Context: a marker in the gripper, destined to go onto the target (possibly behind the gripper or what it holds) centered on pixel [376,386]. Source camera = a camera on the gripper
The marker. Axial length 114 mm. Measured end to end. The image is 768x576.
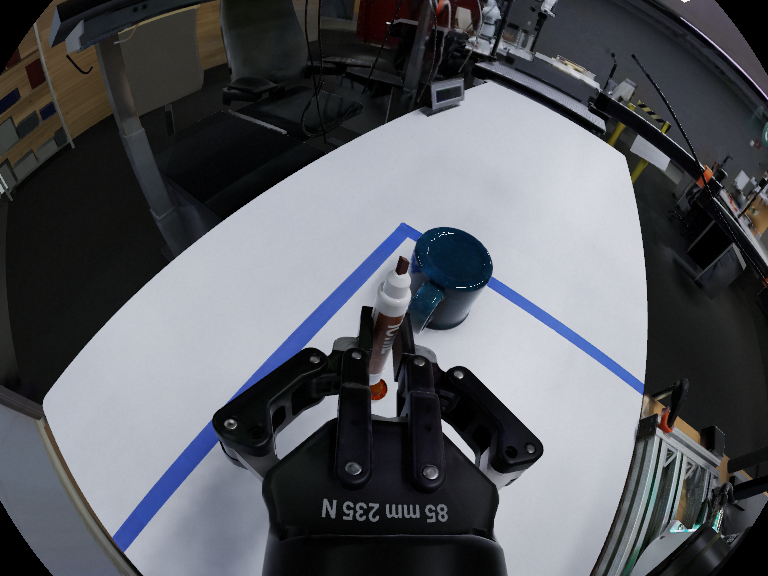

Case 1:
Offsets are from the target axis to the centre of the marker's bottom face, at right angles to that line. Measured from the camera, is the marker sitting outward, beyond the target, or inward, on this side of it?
Outward
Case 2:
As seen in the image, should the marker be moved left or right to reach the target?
Right
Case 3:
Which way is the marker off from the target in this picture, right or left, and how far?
Left, 8 mm
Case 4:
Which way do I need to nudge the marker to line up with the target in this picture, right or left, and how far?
Right, 8 mm
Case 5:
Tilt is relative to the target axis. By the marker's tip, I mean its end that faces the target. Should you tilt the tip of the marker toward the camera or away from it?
away
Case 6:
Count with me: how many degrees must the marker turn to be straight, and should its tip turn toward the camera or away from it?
10 degrees, away from the camera.
